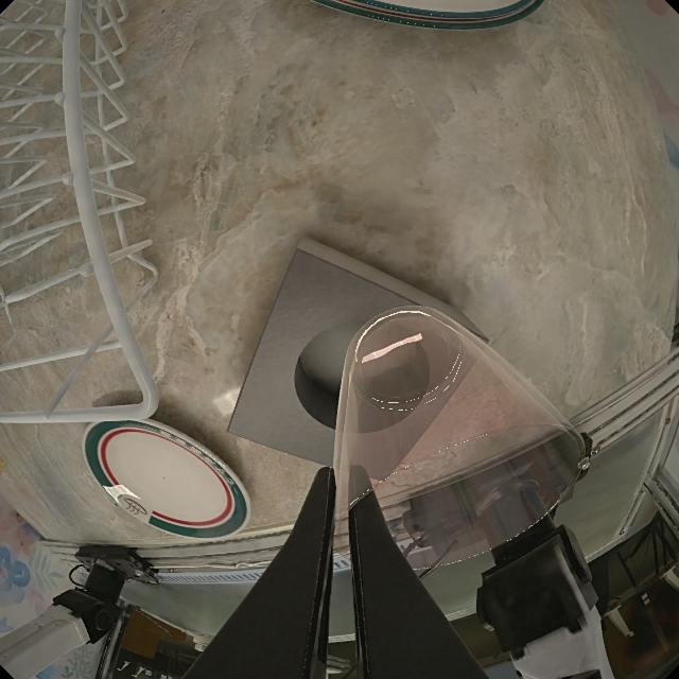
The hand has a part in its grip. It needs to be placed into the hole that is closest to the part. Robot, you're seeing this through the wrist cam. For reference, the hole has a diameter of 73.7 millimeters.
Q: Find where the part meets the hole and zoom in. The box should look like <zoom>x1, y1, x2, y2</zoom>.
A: <zoom>220, 170, 610, 560</zoom>
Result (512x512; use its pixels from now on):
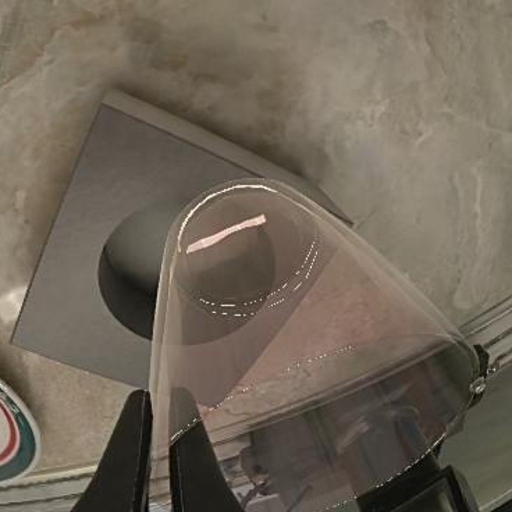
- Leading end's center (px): (243, 249)
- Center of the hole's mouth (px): (188, 278)
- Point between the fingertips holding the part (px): (159, 408)
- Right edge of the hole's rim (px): (274, 253)
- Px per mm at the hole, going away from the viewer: 2.0
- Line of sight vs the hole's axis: 33.2°
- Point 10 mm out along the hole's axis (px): (190, 292)
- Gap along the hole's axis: 4.5 mm
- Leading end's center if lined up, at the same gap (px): (189, 284)
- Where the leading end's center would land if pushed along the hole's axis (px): (241, 243)
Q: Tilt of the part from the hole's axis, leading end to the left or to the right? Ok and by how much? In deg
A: Left, 1.3°
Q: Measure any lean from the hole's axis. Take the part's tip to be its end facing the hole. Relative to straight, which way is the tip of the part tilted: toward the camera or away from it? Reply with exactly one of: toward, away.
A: toward
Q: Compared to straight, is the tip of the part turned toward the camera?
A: Yes
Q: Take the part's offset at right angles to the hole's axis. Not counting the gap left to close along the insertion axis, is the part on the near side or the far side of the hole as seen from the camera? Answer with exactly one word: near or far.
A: near
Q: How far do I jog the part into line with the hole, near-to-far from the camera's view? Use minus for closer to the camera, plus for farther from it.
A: +9.1 mm
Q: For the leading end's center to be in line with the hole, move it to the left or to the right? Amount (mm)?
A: Left, 24.2 mm
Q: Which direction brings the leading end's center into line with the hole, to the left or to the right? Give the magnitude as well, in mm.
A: Left, 24.2 mm
